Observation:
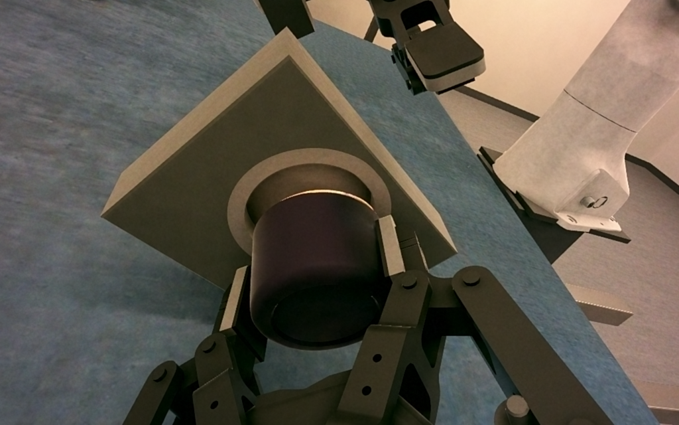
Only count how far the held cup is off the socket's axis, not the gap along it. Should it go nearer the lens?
Yes
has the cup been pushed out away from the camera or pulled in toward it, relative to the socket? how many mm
pushed out away from the camera, 4.2 mm
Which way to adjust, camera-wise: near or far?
Near.
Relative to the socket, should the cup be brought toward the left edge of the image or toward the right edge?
It should be brought toward the left edge.
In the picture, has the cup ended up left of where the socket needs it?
No
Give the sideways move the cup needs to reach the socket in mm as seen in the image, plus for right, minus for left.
-2.8 mm
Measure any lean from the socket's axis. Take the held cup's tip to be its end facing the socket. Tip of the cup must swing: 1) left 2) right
1
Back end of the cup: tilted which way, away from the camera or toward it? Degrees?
Away from the camera, 3°
